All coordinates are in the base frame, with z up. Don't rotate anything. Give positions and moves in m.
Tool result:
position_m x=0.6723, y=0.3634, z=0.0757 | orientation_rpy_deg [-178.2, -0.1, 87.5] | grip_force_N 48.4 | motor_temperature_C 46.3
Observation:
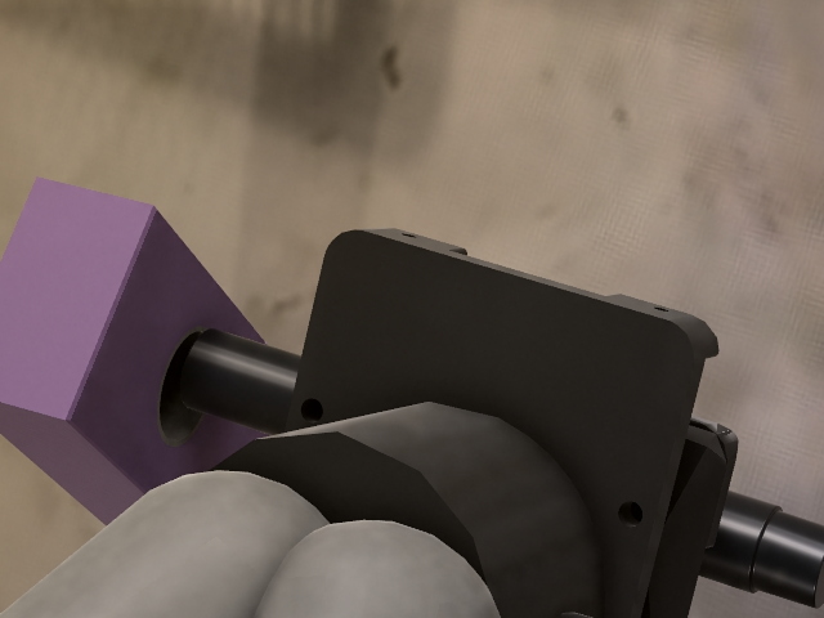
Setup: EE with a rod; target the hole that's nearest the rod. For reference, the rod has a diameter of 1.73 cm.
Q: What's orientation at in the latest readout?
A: [-178.2, -0.1, 87.5]
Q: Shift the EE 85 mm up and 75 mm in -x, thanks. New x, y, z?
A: x=0.5973, y=0.3634, z=0.1607
